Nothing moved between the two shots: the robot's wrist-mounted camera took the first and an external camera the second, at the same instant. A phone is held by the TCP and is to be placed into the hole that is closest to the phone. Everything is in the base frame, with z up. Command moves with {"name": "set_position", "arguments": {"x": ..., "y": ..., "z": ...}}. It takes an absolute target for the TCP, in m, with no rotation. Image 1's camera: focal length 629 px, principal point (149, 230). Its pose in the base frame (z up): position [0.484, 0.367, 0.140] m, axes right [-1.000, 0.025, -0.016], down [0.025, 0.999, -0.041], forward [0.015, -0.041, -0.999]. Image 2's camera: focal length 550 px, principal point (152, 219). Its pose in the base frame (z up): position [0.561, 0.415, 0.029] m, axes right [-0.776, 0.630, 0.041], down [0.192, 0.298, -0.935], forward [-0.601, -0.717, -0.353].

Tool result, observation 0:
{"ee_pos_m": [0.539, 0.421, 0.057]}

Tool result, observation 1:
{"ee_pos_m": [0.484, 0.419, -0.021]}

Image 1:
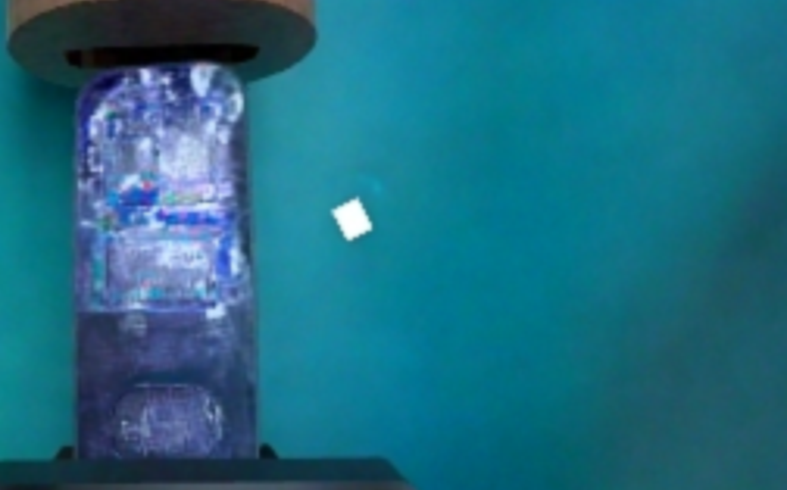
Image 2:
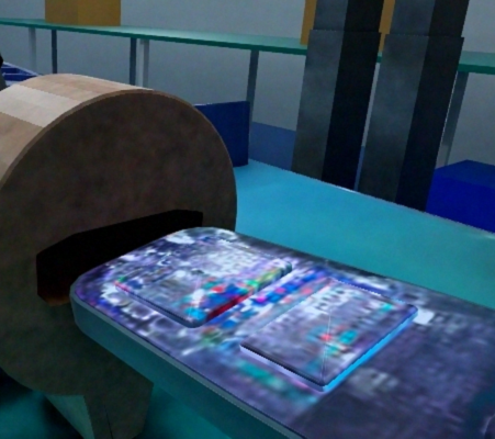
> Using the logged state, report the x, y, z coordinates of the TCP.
[0.484, 0.419, -0.021]
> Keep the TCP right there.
{"name": "set_position", "arguments": {"x": 0.484, "y": 0.419, "z": -0.021}}
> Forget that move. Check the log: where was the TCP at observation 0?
[0.539, 0.421, 0.057]
